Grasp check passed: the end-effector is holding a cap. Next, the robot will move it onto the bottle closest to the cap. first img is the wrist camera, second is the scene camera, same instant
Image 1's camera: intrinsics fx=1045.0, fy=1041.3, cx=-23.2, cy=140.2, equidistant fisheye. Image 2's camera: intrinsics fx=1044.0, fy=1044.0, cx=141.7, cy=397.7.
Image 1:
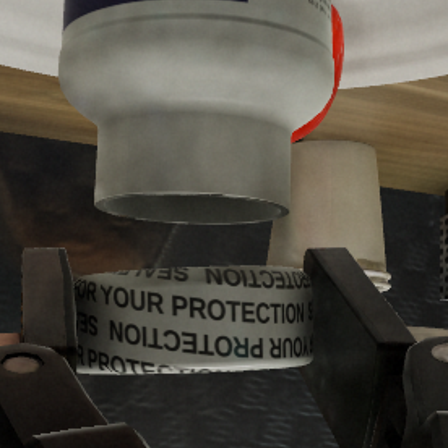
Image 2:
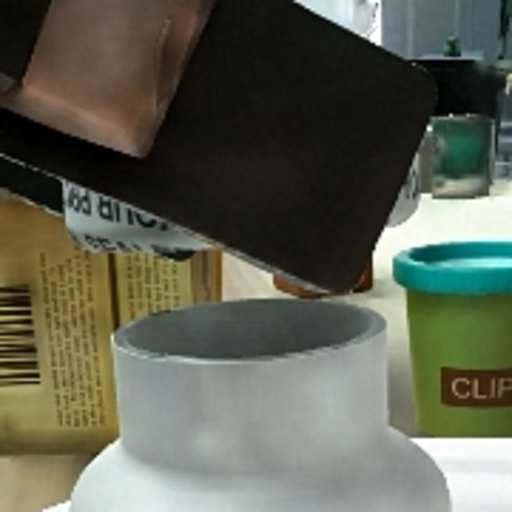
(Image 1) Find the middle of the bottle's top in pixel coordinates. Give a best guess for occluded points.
(191, 210)
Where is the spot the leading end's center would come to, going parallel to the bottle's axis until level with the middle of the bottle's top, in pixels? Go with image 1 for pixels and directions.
(191, 210)
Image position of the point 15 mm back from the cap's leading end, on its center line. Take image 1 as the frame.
(190, 367)
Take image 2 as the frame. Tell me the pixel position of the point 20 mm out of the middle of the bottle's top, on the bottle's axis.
(238, 151)
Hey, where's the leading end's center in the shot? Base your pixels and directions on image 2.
(241, 235)
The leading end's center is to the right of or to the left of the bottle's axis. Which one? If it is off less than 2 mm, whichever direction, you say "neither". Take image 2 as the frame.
neither
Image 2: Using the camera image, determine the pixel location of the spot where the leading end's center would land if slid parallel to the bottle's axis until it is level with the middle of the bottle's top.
(246, 325)
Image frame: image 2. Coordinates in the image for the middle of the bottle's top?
(246, 325)
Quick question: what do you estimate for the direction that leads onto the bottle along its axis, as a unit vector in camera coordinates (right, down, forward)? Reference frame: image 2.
[0.08, 0.95, 0.29]
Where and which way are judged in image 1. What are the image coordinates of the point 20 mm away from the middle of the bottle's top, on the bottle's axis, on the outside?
(185, 333)
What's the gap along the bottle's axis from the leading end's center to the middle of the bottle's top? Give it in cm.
1.1 cm
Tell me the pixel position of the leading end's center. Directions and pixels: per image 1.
(188, 274)
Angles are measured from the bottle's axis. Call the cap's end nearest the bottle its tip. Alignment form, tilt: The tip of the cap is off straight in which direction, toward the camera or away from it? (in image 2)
The tip is off straight by 5° toward the camera.
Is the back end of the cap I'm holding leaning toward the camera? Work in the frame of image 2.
No.
